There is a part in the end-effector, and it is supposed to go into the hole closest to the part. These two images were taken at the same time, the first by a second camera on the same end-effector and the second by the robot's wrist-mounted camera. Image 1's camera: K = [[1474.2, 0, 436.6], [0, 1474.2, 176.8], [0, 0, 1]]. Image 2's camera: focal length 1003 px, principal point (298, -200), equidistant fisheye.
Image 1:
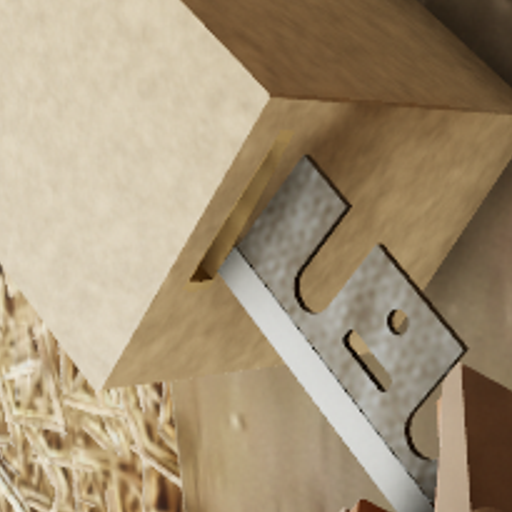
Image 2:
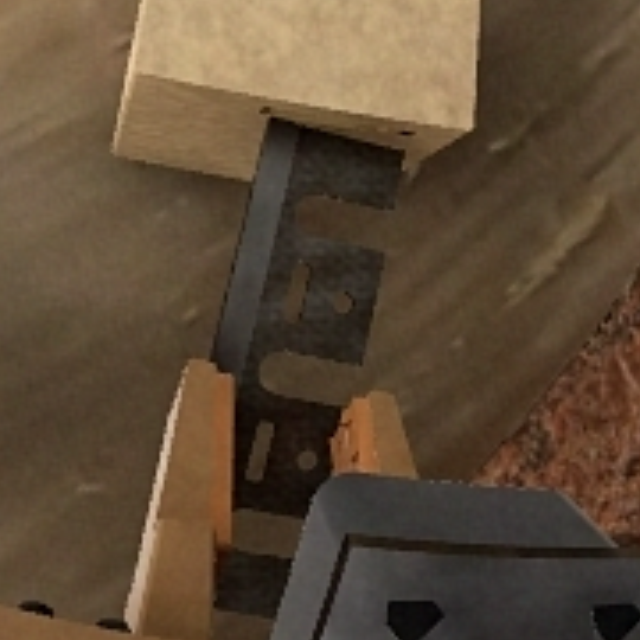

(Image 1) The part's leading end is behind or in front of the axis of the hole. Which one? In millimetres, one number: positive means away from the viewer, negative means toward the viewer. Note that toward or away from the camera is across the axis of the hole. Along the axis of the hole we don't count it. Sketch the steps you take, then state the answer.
Image 1: leading end at (263, 214), hole at (240, 213)
Image 2: leading end at (336, 134), hole at (338, 123)
Let g be the gap along the axis, d the offset away from image 1's camera, and s the offset to the right in image 1
s ≈ 2.4 mm
In image 1 it looks 2.3 mm out along the axis: 0.85 g + 0.53 d = 2.3
In image 2 it looks -0.1 mm across the axis (right is positive): -0.71 d + 0.7 s = -0.1
Solving: g = 1.1 mm, d = 2.5 mm
Answer: 2.5
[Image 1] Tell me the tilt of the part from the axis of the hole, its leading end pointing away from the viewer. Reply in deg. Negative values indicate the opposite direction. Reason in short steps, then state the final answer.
If it were straight, the part would be seen about 58° from end-on
It's seen about 63° from end-on
Its back end leans 63 - 58 = 5° away from the viewer, so its leading end points toward the viewer
Answer: -5
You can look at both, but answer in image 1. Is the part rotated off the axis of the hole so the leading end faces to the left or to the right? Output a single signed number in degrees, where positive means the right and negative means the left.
3
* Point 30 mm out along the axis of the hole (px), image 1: (362, 351)
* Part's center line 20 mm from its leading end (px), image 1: (340, 312)
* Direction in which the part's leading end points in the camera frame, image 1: [-0.60, -0.69, 0.41]
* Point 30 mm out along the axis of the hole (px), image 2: (318, 297)
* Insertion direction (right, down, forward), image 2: [0.12, -0.83, 0.55]
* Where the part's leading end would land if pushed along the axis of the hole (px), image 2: (337, 128)
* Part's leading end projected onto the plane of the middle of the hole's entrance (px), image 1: (259, 209)
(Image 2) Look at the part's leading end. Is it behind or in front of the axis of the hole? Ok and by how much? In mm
Behind, 3.5 mm
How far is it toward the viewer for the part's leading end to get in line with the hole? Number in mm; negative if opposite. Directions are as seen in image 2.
3.5
